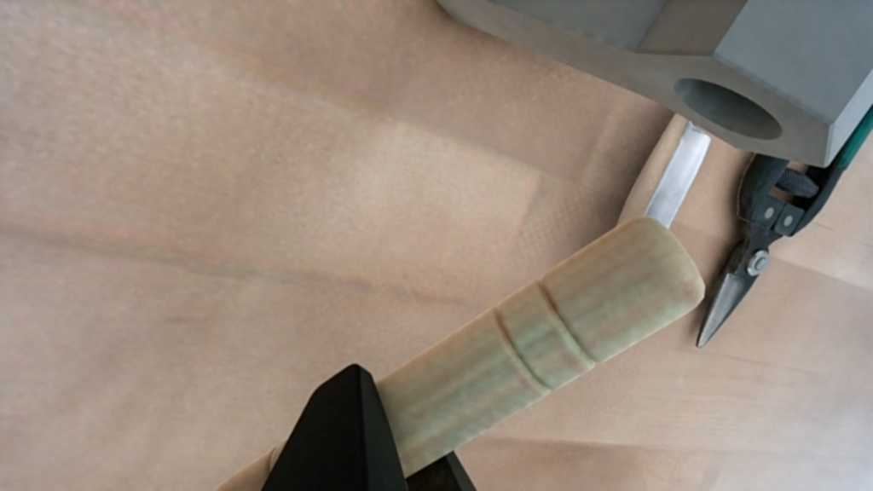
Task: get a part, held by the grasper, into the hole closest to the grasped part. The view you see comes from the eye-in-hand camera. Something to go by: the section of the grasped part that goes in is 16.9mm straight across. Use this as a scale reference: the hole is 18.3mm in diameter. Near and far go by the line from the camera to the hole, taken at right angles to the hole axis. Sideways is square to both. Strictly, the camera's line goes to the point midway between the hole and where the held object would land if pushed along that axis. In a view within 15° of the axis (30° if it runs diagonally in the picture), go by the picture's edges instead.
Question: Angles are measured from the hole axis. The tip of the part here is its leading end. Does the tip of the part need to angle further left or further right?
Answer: Further left
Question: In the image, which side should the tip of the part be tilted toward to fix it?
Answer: Left
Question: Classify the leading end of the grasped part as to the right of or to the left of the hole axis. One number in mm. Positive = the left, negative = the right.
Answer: -6.5
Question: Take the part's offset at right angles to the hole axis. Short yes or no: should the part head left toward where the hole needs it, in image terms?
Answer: Yes
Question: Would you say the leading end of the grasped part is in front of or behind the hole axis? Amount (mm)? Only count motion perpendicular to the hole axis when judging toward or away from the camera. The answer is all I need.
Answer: in front, 5.0 mm
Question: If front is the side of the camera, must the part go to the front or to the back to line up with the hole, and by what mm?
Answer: To the back, 5.0 mm.
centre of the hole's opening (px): (725, 109)
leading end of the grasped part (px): (682, 249)
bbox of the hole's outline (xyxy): [673, 78, 782, 139]
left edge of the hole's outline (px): (673, 84)
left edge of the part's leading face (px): (652, 210)
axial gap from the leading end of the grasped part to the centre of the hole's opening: 23.2 mm
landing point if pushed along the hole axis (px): (771, 119)
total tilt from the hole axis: 24°
